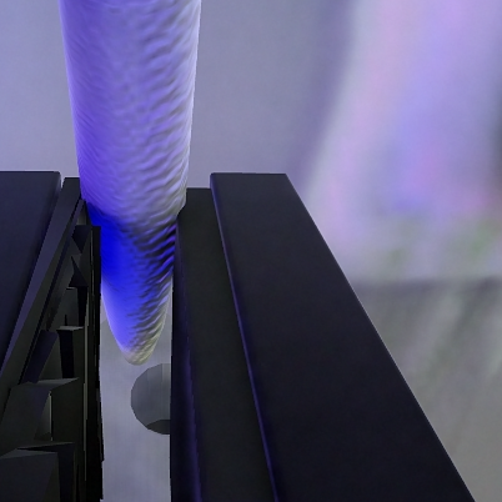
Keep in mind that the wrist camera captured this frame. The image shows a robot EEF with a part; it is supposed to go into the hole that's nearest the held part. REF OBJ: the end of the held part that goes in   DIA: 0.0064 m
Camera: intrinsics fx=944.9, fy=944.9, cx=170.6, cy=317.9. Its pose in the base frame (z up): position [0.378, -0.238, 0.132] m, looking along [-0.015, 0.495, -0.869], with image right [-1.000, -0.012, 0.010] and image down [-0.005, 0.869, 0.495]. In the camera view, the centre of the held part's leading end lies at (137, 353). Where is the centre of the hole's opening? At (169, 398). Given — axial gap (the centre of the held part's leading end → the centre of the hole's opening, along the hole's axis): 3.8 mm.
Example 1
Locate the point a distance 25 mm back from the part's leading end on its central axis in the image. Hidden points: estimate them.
(136, 252)

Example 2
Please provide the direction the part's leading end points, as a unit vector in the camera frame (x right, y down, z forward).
[-0.03, 0.39, 0.92]

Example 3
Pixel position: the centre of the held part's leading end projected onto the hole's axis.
(170, 383)

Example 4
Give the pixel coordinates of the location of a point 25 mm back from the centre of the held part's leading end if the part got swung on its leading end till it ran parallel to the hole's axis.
(133, 221)

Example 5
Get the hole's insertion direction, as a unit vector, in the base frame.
[0.00, 0.87, -0.50]

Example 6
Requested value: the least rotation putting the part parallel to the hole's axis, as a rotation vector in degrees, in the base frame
[7, 0, 1]

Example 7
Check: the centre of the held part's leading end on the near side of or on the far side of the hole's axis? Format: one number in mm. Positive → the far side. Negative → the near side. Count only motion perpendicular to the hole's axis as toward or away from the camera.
3.7

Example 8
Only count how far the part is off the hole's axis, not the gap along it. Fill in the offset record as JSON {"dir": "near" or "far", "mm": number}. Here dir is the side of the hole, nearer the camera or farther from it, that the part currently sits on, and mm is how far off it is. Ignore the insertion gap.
{"dir": "far", "mm": 3.7}

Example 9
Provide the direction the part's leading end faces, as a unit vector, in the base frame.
[0.01, 0.80, -0.61]

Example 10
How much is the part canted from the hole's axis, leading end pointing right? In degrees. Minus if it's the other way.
-1

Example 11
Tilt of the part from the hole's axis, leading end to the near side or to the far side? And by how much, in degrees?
7° to the far side
